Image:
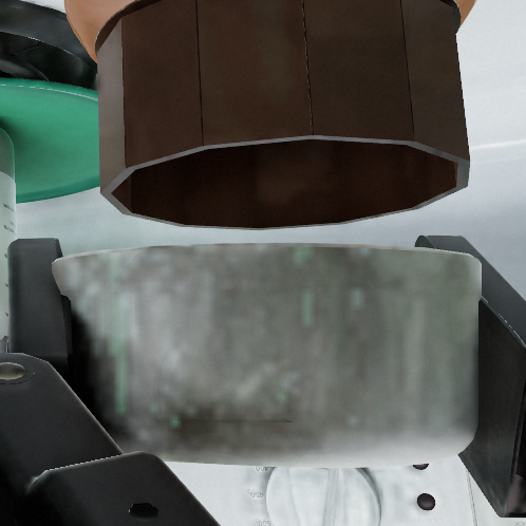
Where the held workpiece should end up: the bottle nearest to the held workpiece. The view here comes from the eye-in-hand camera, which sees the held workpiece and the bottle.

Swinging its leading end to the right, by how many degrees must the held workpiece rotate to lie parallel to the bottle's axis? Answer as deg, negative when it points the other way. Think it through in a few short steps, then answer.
Leading end at [257, 262]
20 mm back along its center line: [261, 418]
If it were straight, that would be at [266, 418]
The difference has a component of 4.8 px to the left
At about 8.03 px/mm, that's 4.8 / 8.03 = 0.6 mm
Its rear end leans asin(0.6 / 20) = 2° that way, so its leading end points to the right
Final answer: -2
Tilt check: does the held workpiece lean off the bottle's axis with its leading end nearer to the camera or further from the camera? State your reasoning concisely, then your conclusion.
Leading end at [257, 262]
20 mm back along its center line: [261, 418]
If it were straight, that would be at [266, 418]
The difference has a component of 1.2 px further from the camera
At about 0.54 px/mm, that's 1.2 / 0.54 = 2.2 mm
Its rear end leans asin(2.2 / 20) = 6° that way, so its leading end points nearer to the camera
Final answer: nearer
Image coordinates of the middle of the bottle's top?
[282, 191]
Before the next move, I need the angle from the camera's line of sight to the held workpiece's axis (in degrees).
85
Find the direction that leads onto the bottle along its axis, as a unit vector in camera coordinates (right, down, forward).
[0.01, -0.96, 0.28]
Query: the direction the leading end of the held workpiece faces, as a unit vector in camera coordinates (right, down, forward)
[0.01, -0.99, 0.16]
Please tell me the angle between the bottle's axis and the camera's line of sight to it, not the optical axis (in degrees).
75
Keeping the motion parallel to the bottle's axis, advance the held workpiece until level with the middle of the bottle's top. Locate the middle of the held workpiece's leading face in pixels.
[254, 192]
